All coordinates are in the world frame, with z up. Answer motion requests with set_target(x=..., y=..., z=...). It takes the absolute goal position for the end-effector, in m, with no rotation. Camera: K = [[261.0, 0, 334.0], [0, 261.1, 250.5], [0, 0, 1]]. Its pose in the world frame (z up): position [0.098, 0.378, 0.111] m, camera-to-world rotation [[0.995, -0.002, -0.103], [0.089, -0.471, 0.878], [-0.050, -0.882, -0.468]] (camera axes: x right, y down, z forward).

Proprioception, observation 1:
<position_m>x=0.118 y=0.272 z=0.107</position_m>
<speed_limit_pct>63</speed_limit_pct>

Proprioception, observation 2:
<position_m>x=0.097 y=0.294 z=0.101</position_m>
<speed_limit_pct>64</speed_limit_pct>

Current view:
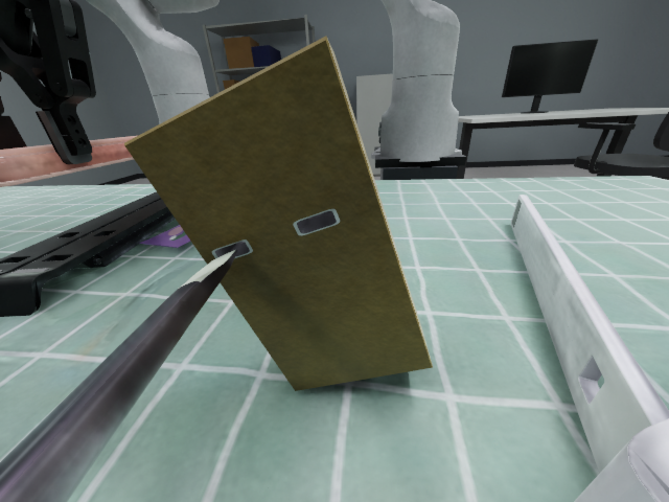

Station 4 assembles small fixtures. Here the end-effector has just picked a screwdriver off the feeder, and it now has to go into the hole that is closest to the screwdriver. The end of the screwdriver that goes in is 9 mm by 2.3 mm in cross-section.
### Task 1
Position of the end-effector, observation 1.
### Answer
x=0.118 y=0.272 z=0.107
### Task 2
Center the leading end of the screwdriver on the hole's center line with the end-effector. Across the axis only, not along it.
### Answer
set_target(x=0.098, y=0.294, z=0.101)
